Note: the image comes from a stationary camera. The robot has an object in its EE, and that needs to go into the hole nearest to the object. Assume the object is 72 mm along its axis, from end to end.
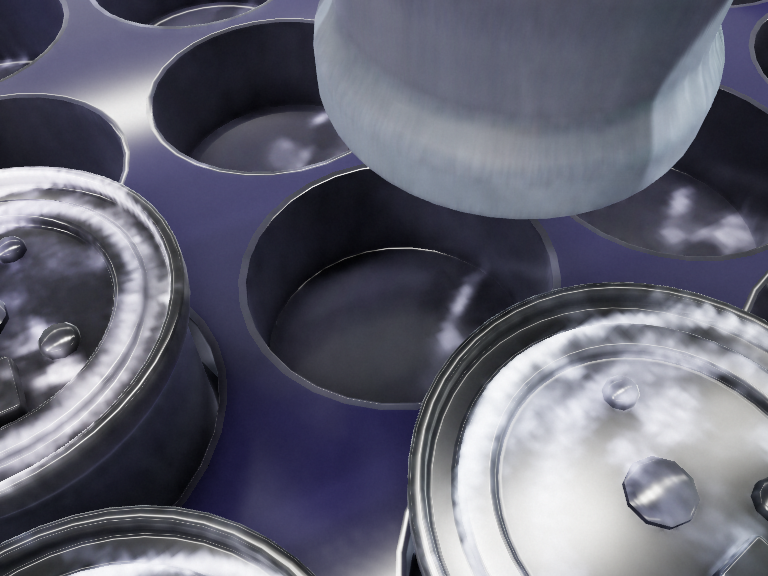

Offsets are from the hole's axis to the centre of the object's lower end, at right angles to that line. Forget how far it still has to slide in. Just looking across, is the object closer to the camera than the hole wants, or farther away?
farther away
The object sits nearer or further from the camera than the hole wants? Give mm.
Further, 7.9 mm.
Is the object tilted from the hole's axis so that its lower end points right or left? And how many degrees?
1° left
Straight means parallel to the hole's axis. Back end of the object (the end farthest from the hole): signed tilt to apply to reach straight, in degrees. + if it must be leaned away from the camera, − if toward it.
5°
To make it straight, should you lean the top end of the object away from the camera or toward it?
away
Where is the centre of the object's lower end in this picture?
(506, 73)
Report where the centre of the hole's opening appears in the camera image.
(399, 268)
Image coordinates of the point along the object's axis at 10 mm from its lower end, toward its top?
(514, 28)
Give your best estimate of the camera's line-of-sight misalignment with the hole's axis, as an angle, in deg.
39
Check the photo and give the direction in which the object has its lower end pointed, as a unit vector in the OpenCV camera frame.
[0.01, 0.53, 0.85]
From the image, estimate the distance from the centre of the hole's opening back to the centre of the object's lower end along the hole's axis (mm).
50.0
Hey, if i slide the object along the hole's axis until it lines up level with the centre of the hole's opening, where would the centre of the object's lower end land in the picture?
(482, 248)
